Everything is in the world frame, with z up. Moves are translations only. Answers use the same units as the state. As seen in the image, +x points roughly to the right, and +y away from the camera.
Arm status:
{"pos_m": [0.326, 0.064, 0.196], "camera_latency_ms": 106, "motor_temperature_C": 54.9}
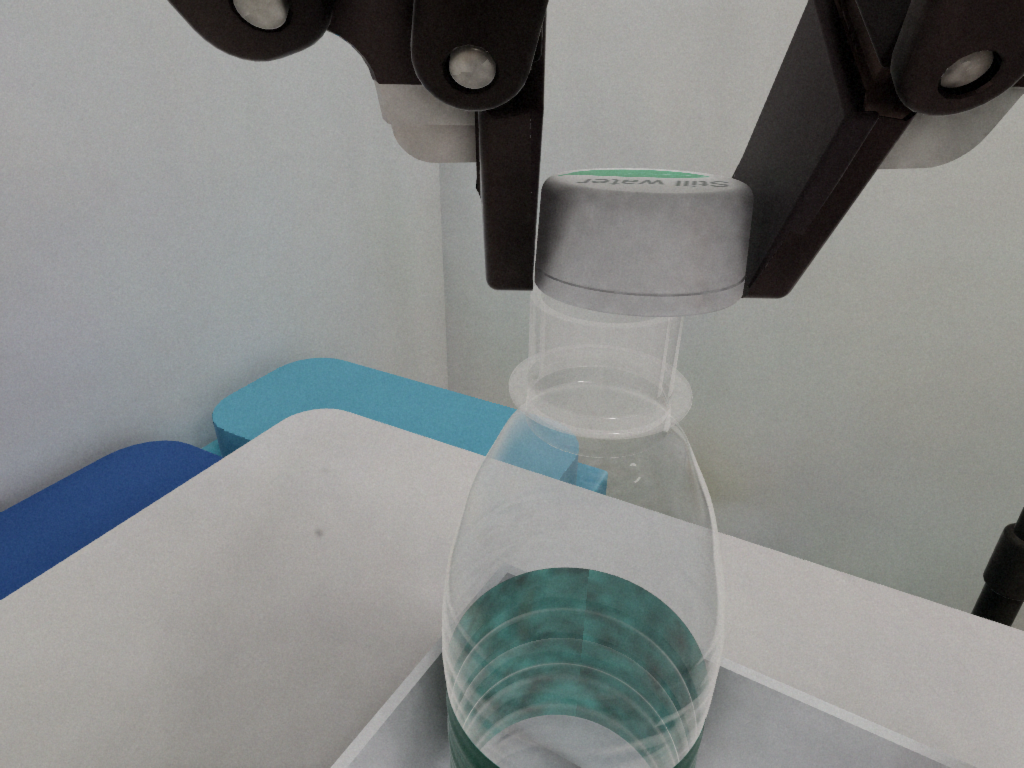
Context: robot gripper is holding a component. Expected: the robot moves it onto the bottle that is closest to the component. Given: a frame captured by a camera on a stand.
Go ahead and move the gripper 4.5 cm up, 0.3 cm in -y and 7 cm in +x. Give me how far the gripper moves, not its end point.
[0.070, -0.003, 0.045]
